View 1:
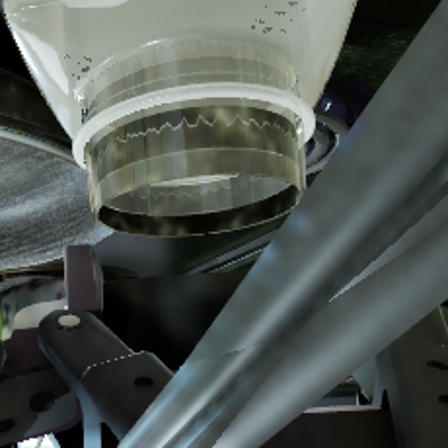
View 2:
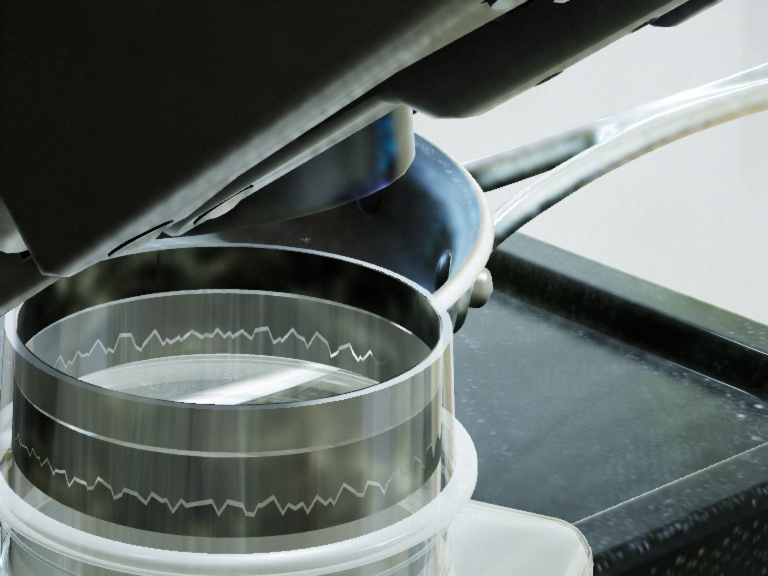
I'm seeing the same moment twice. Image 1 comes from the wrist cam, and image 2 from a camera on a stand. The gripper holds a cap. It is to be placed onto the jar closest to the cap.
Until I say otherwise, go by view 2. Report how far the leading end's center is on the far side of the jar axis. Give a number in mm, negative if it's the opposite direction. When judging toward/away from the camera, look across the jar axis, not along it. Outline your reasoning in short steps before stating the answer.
View 2: leading end at [161, 174], jar at [230, 317]
View 1: leading end at [203, 280], jar at [196, 209]
Let g be the gap along the axis, d the offset away from view 2's camera, and s the offset to the right in view 2
s ≈ -7.6 mm
In view 2 it looks 15.3 mm out along the axis: 0.93 g + 0.37 d + 0.01 s = 15.3
In view 1 it looks 0.2 mm across the axis (right is positive): -0.92 d - 0.4 s = 0.2
Solving: g = 15.3 mm, d = 3.1 mm
Answer: +3.1
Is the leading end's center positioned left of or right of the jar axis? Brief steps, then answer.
Leading end at [161, 174], jar at [230, 317]
Gap along the axis ≈ 15.3 mm
Pushed straight on, it lands at [160, 306]
Its miss has a component of 69.9 px left
Scale that way ≈ 9.18 px/mm
Offset = 69.9 / 9.18 = 7.6 mm
Answer: Left
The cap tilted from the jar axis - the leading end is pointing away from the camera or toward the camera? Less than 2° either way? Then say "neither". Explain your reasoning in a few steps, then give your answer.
If it were straight, the cap would be seen about 72° from end-on
It's seen about 77° from end-on
Its tail end leans 77 - 72 = 5° away from the camera, so its leading end points toward the camera
Answer: Toward
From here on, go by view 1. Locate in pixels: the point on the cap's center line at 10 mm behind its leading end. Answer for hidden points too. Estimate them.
[206, 322]
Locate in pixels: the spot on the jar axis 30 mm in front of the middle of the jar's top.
[208, 339]
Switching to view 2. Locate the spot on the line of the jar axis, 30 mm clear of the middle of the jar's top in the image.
[234, 49]
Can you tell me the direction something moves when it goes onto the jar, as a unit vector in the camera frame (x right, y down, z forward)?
[-0.04, 0.93, 0.36]
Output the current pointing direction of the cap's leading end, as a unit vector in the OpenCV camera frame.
[0.06, 0.95, 0.29]
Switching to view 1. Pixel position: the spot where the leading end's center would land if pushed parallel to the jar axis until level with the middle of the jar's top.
[198, 219]
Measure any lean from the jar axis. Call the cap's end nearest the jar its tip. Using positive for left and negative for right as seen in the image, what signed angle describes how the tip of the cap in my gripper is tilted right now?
-2°
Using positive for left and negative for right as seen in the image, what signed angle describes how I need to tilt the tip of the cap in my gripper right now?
2°
